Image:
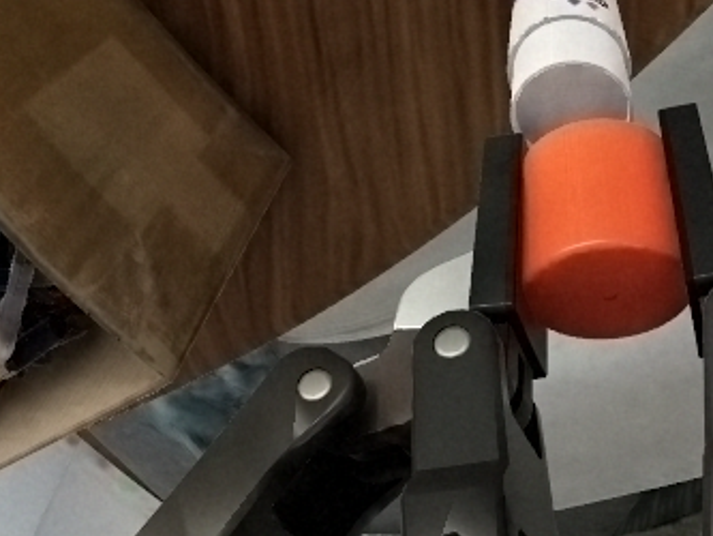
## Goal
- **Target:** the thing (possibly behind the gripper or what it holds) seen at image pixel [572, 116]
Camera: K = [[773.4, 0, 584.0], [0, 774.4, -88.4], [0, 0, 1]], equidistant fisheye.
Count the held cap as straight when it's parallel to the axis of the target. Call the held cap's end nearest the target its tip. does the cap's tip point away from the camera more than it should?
no
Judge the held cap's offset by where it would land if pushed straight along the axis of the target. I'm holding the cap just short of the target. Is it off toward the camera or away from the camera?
It's off away from the camera.
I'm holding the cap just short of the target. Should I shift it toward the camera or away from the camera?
I should shift it toward the camera.
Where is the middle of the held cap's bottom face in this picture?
(598,174)
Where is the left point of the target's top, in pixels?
(510,120)
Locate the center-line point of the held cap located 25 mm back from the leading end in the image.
(609,292)
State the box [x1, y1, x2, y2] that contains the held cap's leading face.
[520, 117, 675, 222]
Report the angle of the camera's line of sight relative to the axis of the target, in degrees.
30°
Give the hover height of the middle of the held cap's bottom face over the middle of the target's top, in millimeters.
14.6 mm
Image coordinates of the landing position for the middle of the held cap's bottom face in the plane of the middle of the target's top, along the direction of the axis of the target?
(593,131)
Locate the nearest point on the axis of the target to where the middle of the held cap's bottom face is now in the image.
(575,158)
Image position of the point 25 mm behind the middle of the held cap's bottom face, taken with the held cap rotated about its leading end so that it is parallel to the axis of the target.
(609,268)
